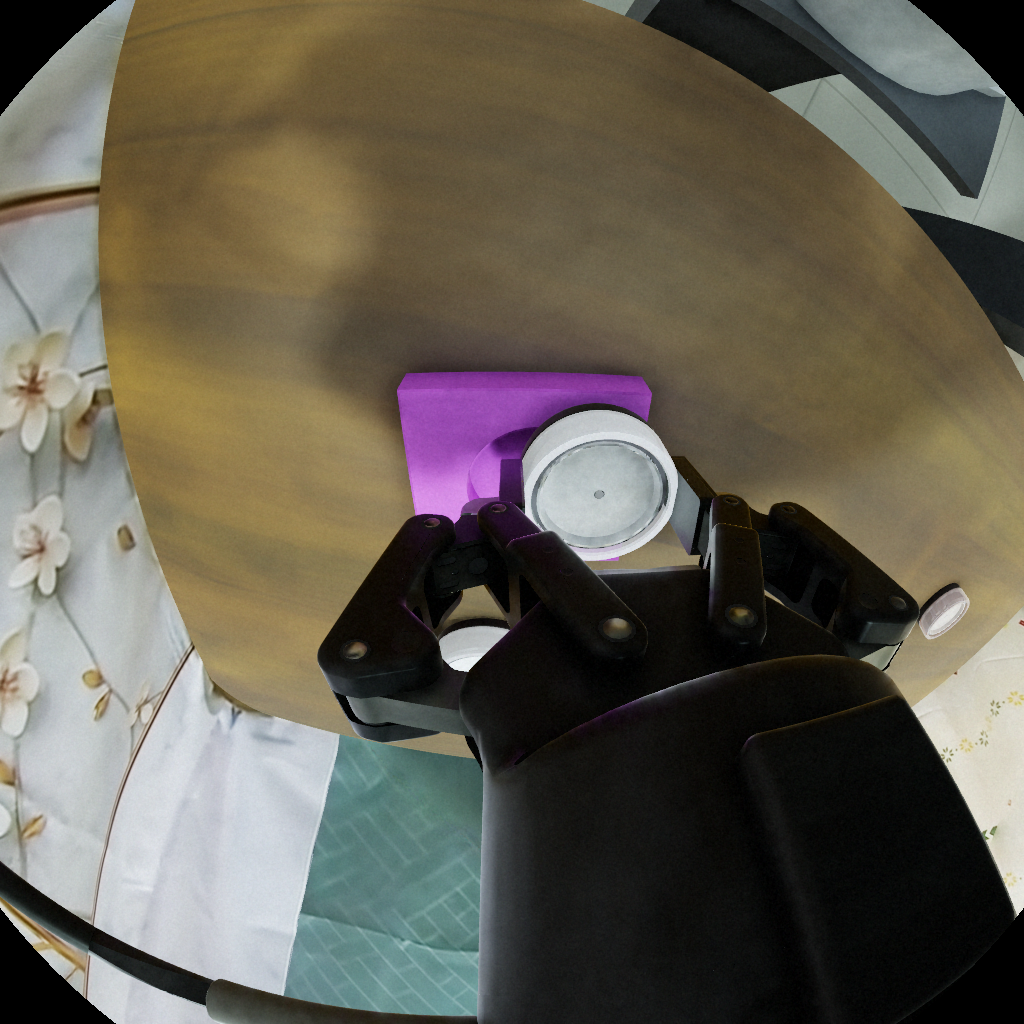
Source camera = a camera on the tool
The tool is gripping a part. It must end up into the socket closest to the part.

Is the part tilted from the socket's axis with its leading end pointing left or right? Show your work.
Leading end at (591, 468)
20 mm back along its center line: (600, 497)
If it were straight, that would be at (598, 499)
The difference has a component of 1.6 px right
At about 2.73 px/mm, that's 1.6 / 2.73 = 0.6 mm
Its rear end leans asin(0.6 / 20) = 2° that way, so its leading end points left
So: Left
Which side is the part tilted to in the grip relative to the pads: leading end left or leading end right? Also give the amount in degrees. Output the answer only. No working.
0 degrees
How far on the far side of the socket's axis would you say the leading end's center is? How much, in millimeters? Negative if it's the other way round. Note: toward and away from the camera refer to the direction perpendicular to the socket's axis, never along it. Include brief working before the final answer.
Leading end at (591, 468), socket at (537, 489)
Gap along the axis ≈ 6.9 mm
Pushed straight in, it lands at (589, 458)
Its miss has a component of 23.1 px closer to the camera
Scale that way ≈ 1.95 px/mm
Offset = 23.1 / 1.95 = 11.8 mm
So: -11.8
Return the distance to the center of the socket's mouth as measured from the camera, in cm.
19.1 cm
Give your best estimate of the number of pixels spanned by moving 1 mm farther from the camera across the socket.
1.9
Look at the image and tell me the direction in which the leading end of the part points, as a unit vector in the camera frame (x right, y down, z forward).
[-0.01, -0.62, 0.79]
